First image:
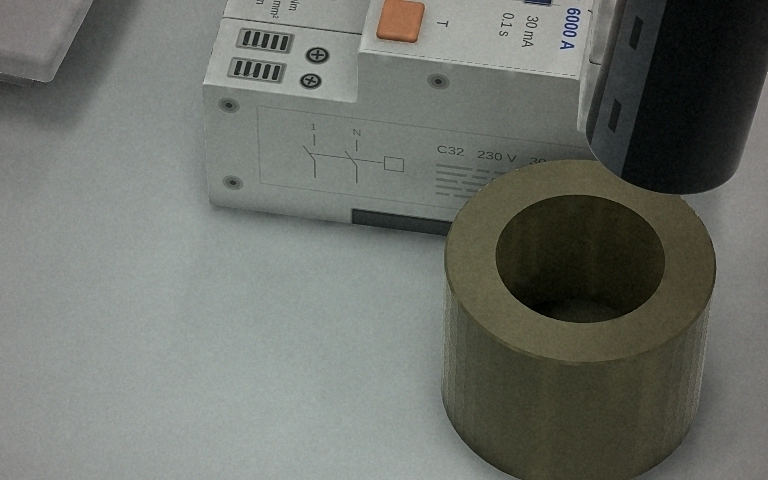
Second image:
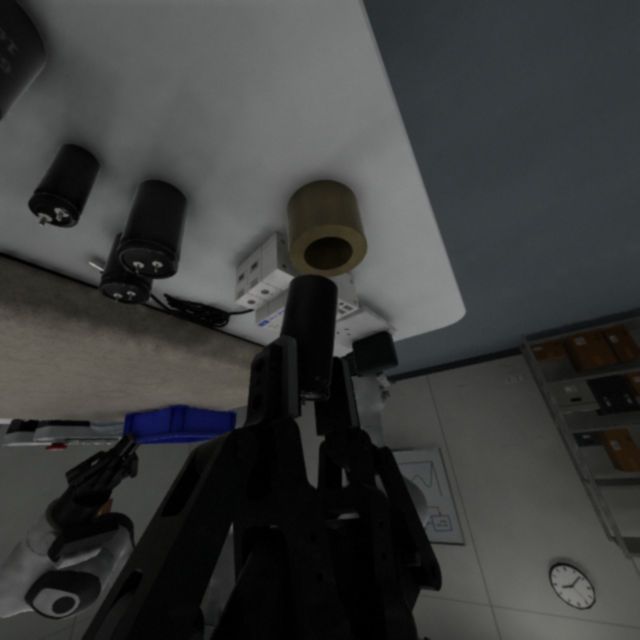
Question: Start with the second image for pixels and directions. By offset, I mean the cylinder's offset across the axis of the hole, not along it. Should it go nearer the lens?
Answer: No

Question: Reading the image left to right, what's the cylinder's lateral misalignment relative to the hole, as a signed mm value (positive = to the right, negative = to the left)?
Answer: -11.7 mm

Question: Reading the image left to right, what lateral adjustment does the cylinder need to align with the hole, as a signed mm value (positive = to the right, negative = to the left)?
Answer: +11.7 mm

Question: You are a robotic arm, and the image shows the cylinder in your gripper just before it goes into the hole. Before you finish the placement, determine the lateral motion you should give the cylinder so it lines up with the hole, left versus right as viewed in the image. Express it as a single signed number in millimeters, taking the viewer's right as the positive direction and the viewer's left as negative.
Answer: +11.7 mm

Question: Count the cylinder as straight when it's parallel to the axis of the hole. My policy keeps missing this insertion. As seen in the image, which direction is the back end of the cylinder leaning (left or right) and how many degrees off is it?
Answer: Left, 11.4 degrees

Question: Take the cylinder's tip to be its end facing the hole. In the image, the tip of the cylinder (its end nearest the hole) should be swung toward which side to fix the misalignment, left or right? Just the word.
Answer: left

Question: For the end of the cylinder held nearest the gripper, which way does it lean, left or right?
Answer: left
